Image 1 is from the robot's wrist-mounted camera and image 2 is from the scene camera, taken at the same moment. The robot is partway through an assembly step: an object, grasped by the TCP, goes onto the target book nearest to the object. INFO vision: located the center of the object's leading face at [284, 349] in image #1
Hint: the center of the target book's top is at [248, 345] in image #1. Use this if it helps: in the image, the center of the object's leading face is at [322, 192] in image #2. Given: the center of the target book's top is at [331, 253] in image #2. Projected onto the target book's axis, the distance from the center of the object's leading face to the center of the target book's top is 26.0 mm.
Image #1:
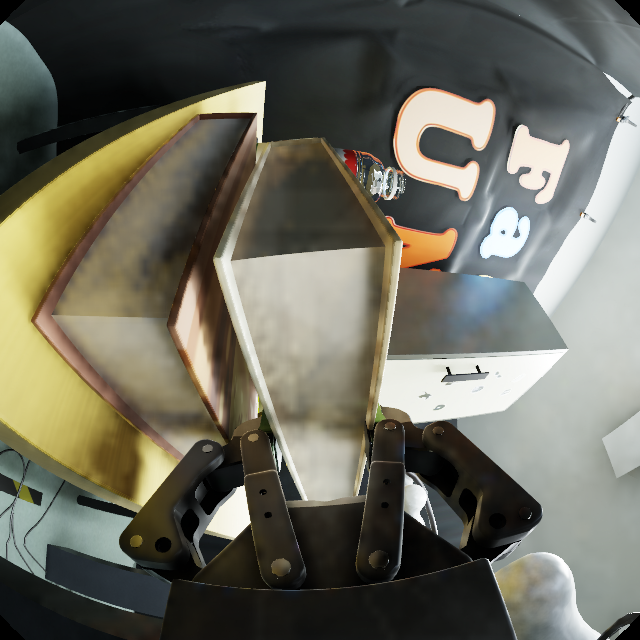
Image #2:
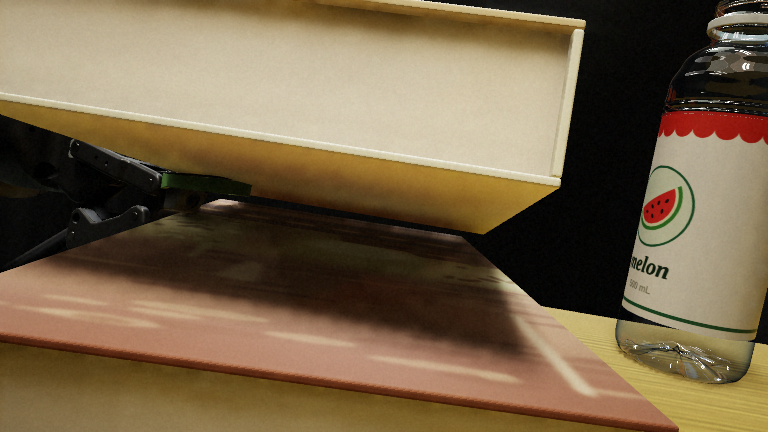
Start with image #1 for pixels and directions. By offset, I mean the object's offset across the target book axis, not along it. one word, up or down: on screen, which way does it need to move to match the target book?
up

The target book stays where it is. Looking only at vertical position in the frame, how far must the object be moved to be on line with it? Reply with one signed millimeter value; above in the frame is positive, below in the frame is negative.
+2.3 mm

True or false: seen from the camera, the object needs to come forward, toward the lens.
False

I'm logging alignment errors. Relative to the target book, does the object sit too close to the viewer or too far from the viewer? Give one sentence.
It sits too close to the viewer.

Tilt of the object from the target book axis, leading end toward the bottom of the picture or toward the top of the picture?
down

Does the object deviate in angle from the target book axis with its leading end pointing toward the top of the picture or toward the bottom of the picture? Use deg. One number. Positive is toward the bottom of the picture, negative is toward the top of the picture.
6

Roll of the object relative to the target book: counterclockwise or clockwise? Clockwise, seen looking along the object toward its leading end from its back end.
clockwise

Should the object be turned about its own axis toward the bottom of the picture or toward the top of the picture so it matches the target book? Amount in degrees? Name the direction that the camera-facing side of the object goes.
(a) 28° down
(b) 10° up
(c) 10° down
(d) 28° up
c

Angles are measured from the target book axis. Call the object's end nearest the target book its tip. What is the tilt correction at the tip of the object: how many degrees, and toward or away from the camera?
7° toward the camera

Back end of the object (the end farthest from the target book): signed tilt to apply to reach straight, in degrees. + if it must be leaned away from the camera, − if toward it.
7°
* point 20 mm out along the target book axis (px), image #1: [276, 346]
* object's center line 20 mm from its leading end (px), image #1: [314, 346]
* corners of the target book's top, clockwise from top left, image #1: [257, 111], [259, 348], [257, 489], [175, 326]
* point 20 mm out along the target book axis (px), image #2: [337, 210]
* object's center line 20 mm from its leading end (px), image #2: [330, 150]
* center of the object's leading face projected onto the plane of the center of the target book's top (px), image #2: [314, 247]
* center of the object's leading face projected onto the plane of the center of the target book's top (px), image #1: [246, 348]
